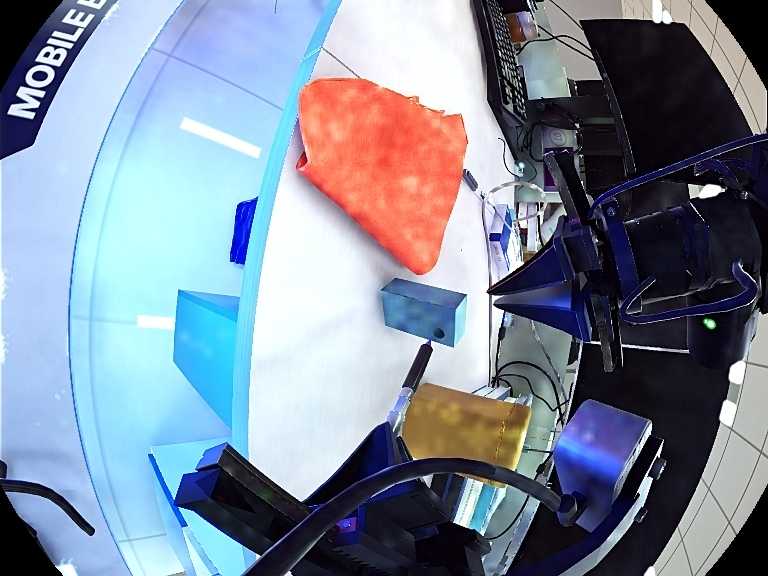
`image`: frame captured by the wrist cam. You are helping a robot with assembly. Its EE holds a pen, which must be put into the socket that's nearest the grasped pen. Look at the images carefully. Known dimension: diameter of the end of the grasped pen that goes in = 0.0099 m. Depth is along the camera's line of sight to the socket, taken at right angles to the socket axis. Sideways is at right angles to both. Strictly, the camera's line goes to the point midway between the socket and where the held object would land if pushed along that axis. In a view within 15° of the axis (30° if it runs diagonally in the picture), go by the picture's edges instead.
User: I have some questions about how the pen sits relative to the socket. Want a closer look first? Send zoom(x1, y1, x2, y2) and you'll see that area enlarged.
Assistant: zoom(360, 280, 460, 380)
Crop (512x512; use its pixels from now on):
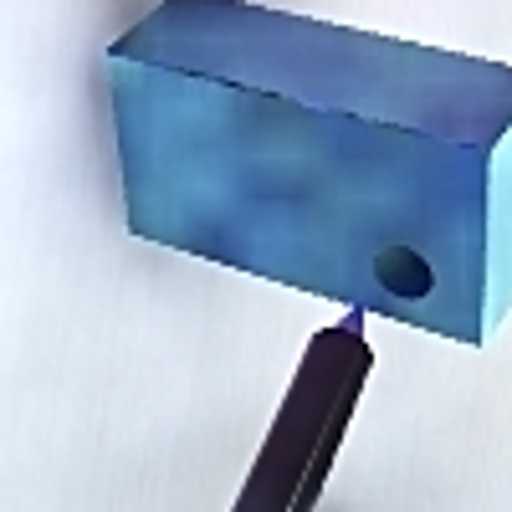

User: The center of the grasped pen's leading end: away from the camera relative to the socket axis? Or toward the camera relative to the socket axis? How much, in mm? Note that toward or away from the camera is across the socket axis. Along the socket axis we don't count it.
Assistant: toward, 4 mm

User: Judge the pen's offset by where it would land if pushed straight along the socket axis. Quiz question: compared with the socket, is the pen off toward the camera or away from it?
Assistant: Toward it

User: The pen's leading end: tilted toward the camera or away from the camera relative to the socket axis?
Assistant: away

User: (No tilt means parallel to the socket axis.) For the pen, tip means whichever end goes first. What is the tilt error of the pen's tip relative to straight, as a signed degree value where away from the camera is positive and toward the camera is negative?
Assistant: +6°

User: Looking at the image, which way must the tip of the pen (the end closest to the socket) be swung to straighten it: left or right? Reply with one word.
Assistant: right
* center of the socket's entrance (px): x=402, y=272
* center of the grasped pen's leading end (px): x=359, y=306
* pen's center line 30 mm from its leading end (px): x=300, y=446
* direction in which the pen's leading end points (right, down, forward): [0.38, -0.50, 0.78]
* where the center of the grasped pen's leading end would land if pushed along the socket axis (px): x=403, y=249
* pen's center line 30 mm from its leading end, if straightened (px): x=256, y=434
